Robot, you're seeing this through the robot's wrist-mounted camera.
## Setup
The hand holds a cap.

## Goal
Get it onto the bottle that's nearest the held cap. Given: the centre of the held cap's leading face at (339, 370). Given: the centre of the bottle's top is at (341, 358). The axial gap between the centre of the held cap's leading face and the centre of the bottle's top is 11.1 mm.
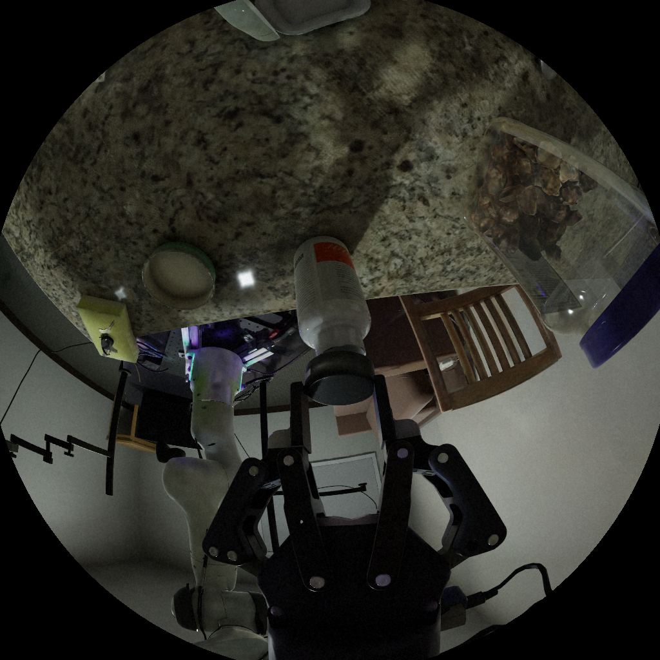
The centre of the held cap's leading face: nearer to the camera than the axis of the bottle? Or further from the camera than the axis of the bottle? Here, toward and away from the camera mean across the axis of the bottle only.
Nearer
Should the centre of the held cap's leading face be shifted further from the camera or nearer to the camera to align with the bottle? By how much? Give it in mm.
5.4 mm further
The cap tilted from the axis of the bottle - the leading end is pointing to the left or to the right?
Right
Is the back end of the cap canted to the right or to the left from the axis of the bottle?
Left
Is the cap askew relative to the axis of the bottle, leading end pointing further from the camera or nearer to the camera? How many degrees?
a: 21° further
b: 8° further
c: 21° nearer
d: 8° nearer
b
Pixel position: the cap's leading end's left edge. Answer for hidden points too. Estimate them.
(306, 373)
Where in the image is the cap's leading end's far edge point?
(342, 387)
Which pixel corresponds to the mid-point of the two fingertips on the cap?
(340, 385)
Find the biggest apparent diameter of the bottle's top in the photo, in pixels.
50
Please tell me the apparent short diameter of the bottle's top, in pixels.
24
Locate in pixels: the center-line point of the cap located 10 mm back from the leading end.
(340, 385)
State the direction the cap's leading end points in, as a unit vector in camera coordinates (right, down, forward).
[-0.01, -0.73, 0.68]
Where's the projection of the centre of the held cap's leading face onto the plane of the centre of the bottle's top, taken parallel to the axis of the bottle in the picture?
(336, 354)
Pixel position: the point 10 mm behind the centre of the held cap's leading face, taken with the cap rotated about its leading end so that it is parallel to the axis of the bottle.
(342, 386)
